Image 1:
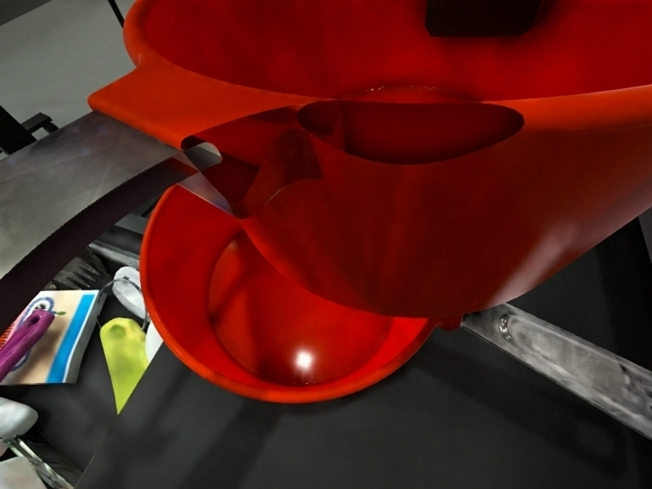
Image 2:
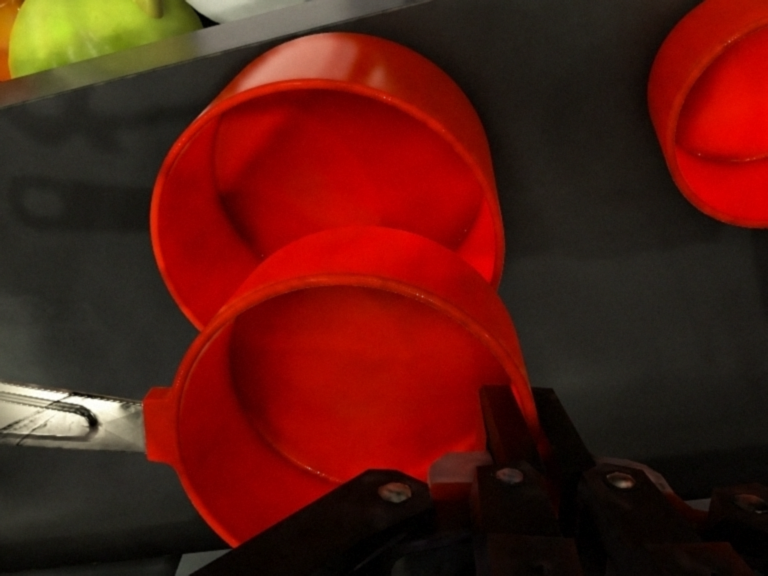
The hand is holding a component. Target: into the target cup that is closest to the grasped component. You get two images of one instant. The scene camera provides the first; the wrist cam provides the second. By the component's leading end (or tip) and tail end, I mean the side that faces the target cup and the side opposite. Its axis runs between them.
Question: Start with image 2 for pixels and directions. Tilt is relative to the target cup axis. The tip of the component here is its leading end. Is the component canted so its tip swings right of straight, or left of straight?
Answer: Right
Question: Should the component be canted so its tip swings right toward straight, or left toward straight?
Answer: Left
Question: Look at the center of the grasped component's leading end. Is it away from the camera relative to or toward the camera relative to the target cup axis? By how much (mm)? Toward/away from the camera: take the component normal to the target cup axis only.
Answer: Away, 13.4 mm
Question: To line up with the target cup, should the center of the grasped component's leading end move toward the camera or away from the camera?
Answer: Toward
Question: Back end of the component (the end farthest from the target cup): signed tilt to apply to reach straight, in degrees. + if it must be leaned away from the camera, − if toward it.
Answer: 10°
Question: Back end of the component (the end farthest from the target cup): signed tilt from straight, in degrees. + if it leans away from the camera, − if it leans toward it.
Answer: -10°
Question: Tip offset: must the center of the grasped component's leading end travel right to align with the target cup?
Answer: No
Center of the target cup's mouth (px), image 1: [302, 228]
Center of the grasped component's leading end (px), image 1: [394, 169]
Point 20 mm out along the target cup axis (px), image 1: [300, 181]
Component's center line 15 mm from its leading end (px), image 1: [402, 104]
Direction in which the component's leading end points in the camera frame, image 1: [0.10, 0.57, 0.82]
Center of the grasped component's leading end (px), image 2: [369, 366]
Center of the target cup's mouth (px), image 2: [324, 253]
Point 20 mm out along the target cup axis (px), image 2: [311, 298]
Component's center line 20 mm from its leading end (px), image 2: [359, 411]
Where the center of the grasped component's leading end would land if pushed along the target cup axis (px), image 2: [378, 310]
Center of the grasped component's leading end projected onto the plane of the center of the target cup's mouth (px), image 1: [372, 225]
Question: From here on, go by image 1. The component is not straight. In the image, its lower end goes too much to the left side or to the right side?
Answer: right
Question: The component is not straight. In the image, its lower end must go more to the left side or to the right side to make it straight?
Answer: left
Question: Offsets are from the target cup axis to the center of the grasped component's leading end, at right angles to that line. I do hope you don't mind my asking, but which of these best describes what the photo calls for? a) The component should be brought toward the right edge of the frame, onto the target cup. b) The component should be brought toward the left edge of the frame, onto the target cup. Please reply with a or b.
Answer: b
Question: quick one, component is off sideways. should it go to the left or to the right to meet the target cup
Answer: to the left
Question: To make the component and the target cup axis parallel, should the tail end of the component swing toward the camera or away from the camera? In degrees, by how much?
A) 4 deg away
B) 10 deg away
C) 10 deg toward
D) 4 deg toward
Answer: D
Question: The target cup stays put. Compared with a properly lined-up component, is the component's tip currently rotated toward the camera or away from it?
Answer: The tip is rotated 4° toward the camera.
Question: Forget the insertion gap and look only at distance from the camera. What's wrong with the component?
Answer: Too far from the camera.
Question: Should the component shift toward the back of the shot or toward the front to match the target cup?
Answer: Toward the front
